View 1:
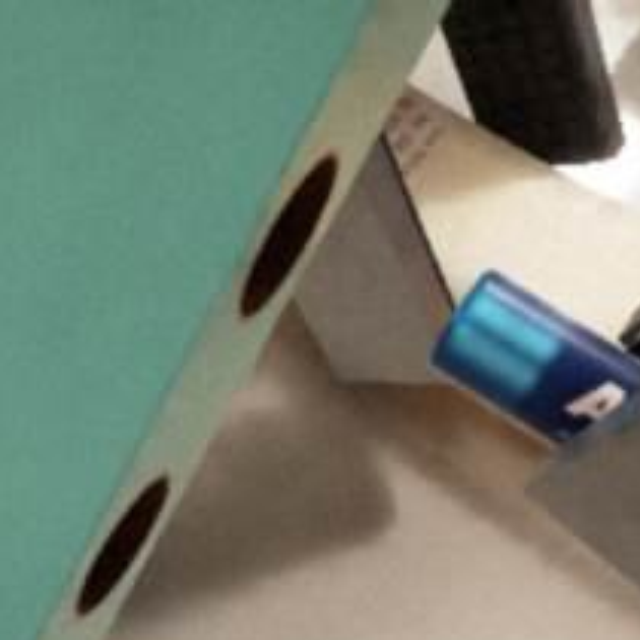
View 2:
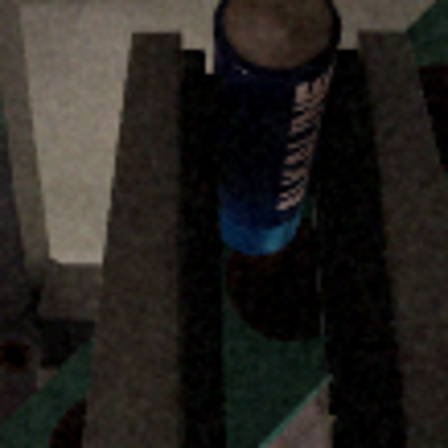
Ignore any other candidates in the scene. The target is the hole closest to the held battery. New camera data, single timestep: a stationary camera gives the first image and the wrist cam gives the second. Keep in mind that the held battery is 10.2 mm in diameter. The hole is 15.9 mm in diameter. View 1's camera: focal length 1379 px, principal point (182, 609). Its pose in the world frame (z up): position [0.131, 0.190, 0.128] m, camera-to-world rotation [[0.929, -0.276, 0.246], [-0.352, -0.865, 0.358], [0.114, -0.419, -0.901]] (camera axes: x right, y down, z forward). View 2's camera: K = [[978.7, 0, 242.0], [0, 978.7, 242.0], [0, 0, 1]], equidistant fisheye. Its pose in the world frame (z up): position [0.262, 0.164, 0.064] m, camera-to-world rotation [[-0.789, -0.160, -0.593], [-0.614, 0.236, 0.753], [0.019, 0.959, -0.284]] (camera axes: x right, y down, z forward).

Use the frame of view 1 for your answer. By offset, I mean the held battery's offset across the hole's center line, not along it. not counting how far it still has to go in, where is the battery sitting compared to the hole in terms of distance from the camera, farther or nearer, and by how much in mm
farther, 6.0 mm
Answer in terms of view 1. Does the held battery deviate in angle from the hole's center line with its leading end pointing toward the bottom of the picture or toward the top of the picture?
Up
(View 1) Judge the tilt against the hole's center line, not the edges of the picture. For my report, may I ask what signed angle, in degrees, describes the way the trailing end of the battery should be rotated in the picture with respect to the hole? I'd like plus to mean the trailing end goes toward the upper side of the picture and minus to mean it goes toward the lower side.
+2°
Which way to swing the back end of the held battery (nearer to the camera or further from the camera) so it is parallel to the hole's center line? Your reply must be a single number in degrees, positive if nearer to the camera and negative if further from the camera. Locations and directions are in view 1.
2
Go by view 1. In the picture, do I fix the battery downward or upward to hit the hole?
Fix it downward in the picture.
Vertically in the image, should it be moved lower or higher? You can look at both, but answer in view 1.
Lower
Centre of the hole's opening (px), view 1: (289, 238)
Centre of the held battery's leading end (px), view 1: (455, 314)
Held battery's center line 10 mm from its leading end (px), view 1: (548, 373)
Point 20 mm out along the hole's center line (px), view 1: (482, 351)
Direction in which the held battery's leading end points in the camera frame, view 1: [-0.83, -0.55, 0.10]
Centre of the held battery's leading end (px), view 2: (256, 216)
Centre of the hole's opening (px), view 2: (289, 278)
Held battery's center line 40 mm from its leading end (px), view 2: (275, 42)
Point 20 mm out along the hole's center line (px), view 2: (302, 234)
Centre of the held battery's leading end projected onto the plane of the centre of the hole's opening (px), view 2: (251, 252)
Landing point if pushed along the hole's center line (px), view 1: (309, 229)
